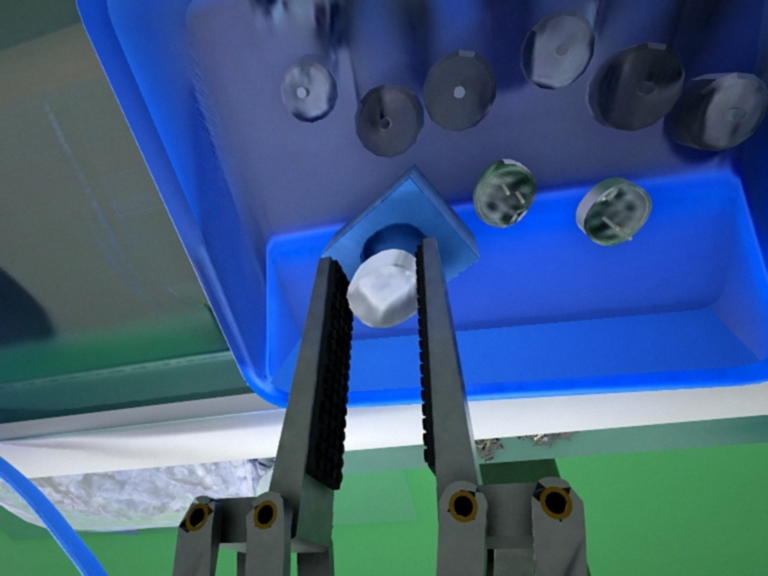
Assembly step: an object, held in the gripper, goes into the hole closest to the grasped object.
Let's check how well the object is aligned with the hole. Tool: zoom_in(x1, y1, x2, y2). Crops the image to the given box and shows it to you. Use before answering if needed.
zoom_in(330, 200, 480, 350)
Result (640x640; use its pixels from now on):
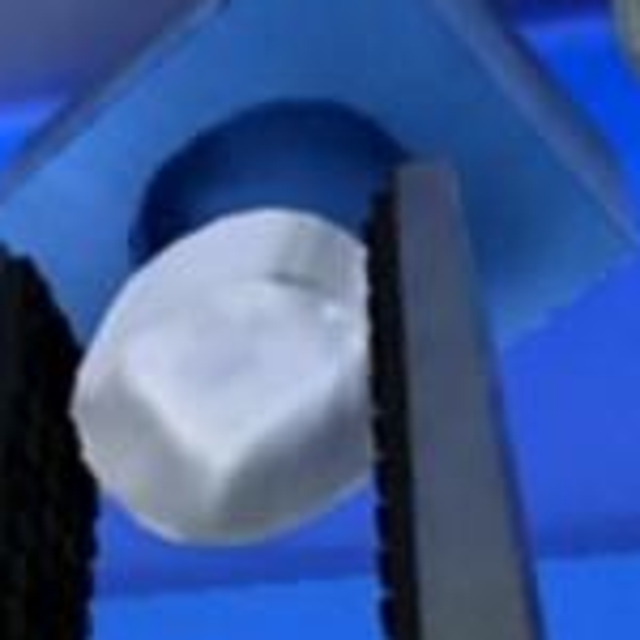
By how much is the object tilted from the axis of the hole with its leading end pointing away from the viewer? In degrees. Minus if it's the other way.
0
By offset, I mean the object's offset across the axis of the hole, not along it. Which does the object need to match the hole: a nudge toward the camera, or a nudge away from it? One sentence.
It needs a nudge toward the camera.
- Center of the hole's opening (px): x=279, y=239
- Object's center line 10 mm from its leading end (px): x=240, y=392
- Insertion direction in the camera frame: [0.12, -0.43, 0.90]
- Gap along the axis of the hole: 15 mm
